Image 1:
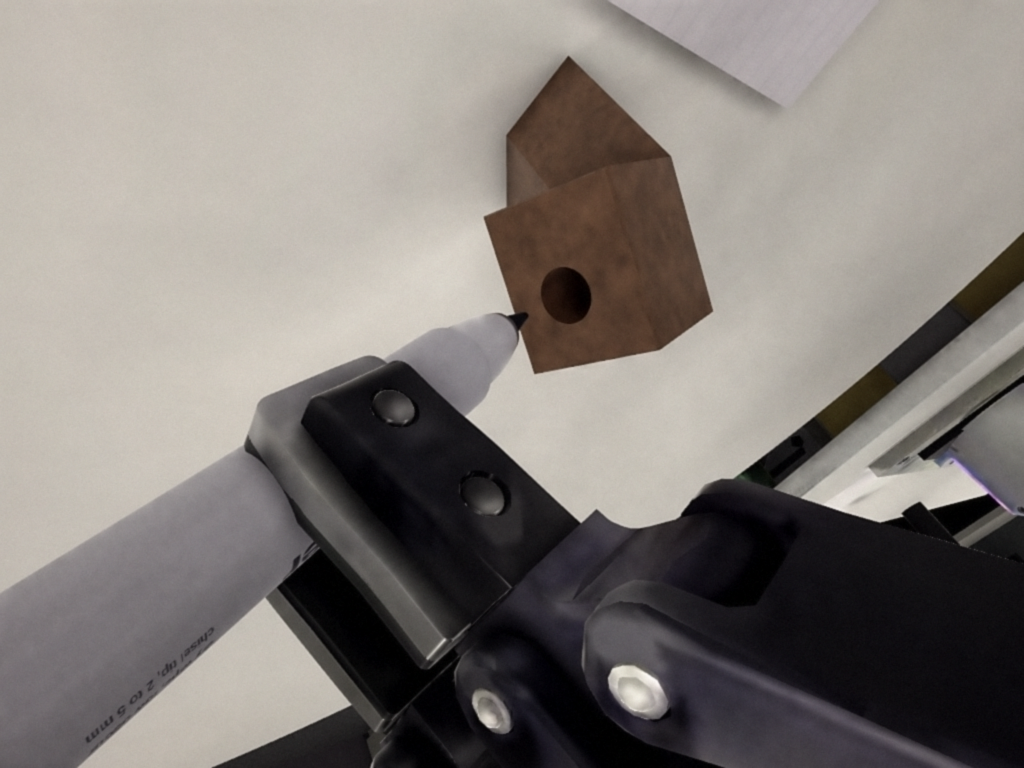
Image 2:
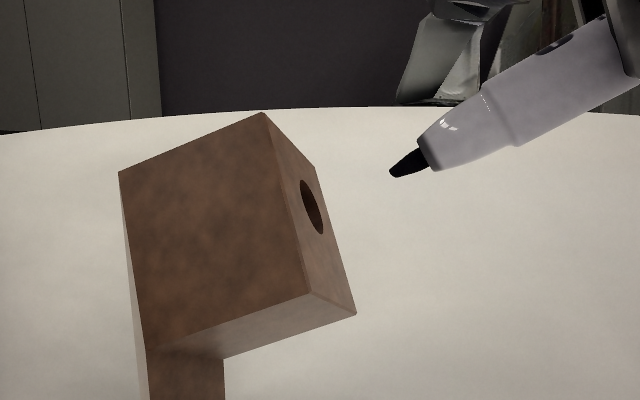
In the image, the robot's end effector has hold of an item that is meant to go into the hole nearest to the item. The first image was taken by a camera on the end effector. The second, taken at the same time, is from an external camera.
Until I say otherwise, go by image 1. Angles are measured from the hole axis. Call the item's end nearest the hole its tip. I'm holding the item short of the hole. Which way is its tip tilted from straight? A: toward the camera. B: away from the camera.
B
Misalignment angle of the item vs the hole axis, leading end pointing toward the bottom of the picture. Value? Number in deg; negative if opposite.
-7.2
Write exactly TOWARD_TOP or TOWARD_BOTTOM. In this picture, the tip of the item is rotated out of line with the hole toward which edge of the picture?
TOWARD_TOP
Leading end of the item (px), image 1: [520, 318]
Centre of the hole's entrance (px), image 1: [565, 295]
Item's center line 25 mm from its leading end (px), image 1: [459, 363]
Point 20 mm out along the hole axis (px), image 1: [519, 316]
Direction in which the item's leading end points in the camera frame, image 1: [0.46, -0.42, 0.78]
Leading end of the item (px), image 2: [391, 174]
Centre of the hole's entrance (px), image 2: [311, 207]
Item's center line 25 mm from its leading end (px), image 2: [491, 120]
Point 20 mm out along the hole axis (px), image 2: [391, 177]
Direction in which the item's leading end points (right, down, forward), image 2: [-0.85, 0.47, 0.22]
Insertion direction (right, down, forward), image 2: [-0.92, 0.35, 0.20]
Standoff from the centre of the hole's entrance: 20.3 mm
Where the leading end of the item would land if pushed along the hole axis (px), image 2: [310, 205]
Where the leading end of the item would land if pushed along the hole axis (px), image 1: [567, 297]
